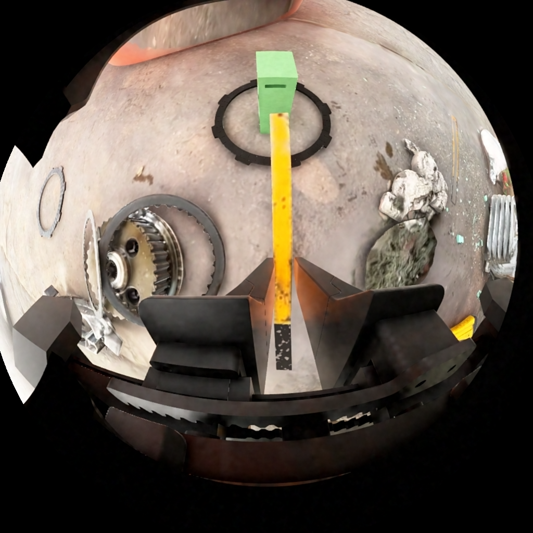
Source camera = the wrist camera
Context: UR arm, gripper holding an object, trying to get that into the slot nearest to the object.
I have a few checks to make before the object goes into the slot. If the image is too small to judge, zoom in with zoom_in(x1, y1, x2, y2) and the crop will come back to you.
zoom_in(220, 50, 330, 160)
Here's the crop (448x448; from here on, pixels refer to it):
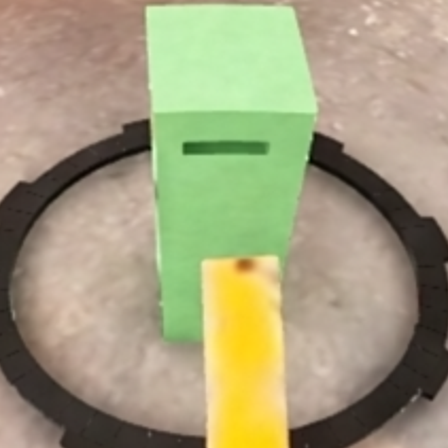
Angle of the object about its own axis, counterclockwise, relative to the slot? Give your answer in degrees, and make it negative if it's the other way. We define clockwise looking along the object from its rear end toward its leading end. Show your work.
Across its leading end, its midline runs from (202, 261) to (277, 256)
Matched to the slot, that would run from (202, 258) to (277, 259)
So it's rolled about 9° counterclockwise
So: 9
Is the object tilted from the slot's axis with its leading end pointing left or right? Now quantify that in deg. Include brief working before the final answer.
Leading end at (240, 258)
20 mm back along its center line: (245, 367)
If it were straight, that would be at (250, 361)
The difference has a component of 5.3 px left
At about 6.94 px/mm, that's 5.3 / 6.94 = 0.8 mm
Its rear end leans asin(0.8 / 20) = 2° that way, so its leading end points right
So: Right, 2 degrees
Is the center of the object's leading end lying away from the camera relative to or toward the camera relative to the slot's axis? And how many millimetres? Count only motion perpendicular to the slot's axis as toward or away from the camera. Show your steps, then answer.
Leading end at (240, 258), slot at (225, 147)
Gap along the axis ≈ 24.2 mm
Pushed straight in, it lands at (228, 156)
Its miss has a component of 9.2 px away from the camera
Scale that way ≈ 3.81 px/mm
Offset = 9.2 / 3.81 = 2.4 mm
So: Away, 2.4 mm
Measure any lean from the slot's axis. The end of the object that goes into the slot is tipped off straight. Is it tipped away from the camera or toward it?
toward
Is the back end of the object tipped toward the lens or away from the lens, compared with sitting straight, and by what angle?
Away from the lens, 5°
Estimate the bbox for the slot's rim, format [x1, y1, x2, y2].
[181, 141, 270, 155]
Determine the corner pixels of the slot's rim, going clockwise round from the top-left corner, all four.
(181, 141), (270, 141), (268, 155), (181, 155)
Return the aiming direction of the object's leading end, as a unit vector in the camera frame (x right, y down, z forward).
[-0.03, -0.97, -0.22]
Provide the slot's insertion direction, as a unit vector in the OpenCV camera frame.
[-0.06, -0.99, -0.13]
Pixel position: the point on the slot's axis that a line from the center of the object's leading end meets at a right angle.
(238, 249)
